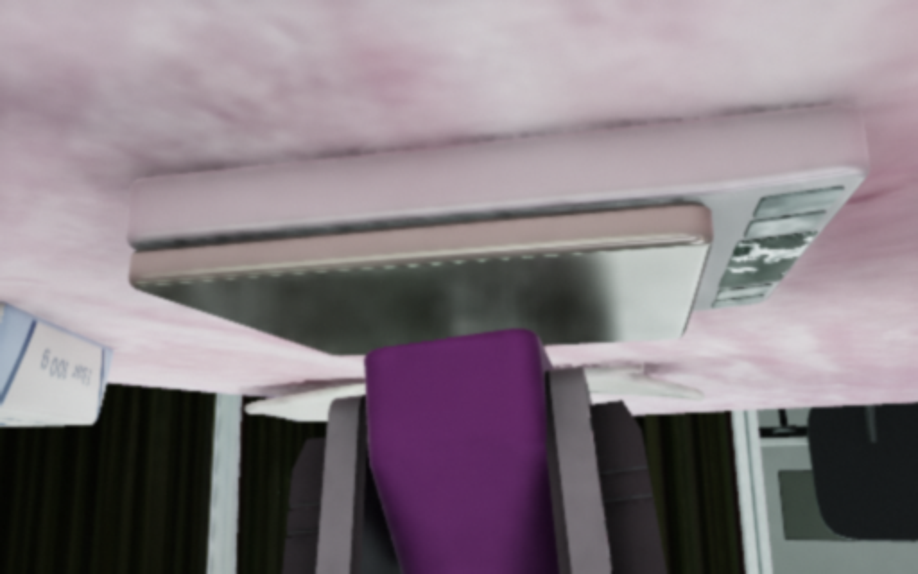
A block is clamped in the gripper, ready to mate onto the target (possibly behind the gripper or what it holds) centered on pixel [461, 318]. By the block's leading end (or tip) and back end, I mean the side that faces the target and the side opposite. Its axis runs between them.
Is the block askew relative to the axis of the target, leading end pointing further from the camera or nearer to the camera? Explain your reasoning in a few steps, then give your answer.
If it were straight, the block would be seen about 84° from end-on
It's seen about 77° from end-on
Its back end leans 84 - 77 = 7° nearer to the camera, so its leading end points further from the camera
Answer: further

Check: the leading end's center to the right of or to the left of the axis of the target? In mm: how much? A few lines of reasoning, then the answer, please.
Leading end at [482, 380], target at [461, 318]
Gap along the axis ≈ 14.7 mm
Pushed straight on, it lands at [480, 302]
Its miss has a component of 18.9 px to the right
Scale that way ≈ 5.02 px/mm
Offset = 18.9 / 5.02 = 3.8 mm
Answer: 3.8 mm right

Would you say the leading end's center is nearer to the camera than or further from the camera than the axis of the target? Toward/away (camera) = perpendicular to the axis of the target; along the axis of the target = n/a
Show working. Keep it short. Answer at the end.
Leading end at [482, 380], target at [461, 318]
Gap along the axis ≈ 14.7 mm
Pushed straight on, it lands at [480, 302]
Its miss has a component of 15.2 px nearer to the camera
Scale that way ≈ 0.91 px/mm
Offset = 15.2 / 0.91 = 16.7 mm
Answer: nearer
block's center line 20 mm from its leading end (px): [493, 491]
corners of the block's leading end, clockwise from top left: [355, 350], [534, 324], [570, 402], [448, 417]
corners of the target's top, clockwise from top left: [111, 285], [722, 240], [684, 339], [332, 357]
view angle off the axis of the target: 80 deg
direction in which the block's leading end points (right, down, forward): [-0.09, -0.94, 0.33]
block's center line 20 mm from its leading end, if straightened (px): [485, 491]
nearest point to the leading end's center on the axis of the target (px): [463, 389]
